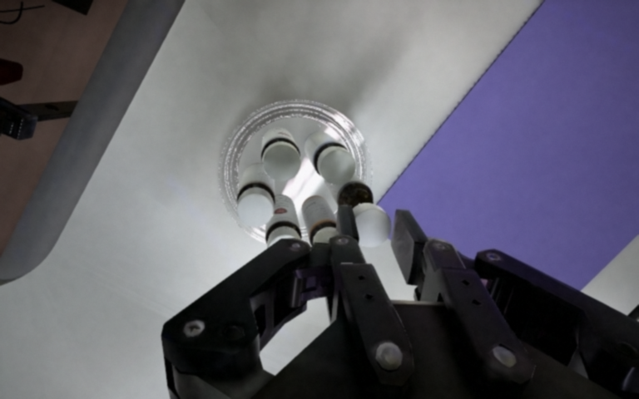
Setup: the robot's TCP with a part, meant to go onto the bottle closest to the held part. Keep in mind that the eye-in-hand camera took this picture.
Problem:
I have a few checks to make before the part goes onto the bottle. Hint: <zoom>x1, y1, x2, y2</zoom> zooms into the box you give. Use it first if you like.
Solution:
<zoom>320, 170, 420, 270</zoom>
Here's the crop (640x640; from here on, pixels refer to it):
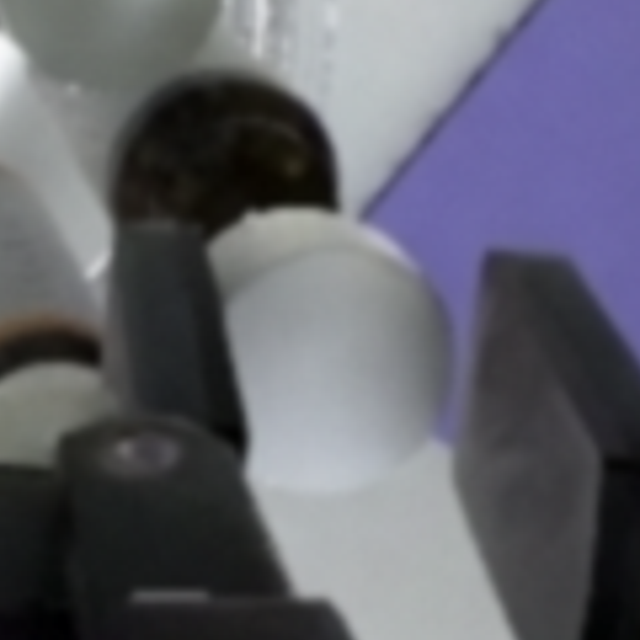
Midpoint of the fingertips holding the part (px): (317, 341)
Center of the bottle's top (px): (251, 222)
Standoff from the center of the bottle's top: 27.0 mm
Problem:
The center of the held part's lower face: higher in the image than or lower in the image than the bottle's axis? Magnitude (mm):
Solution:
Higher, 0.6 mm
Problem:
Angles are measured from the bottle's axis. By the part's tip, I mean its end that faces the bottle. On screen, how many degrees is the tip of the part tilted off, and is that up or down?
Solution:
6°, down
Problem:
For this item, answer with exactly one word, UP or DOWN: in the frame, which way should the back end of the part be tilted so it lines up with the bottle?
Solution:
DOWN
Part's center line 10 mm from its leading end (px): (319, 358)
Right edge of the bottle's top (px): (341, 217)
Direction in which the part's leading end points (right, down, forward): [-0.10, -0.23, 0.97]
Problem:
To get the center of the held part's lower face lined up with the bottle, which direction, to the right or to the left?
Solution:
Right
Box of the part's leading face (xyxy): [172, 207, 406, 434]
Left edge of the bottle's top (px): (161, 226)
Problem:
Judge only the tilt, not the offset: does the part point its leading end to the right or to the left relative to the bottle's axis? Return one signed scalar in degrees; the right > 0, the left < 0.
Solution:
3
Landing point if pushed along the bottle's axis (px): (212, 218)
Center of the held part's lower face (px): (290, 322)
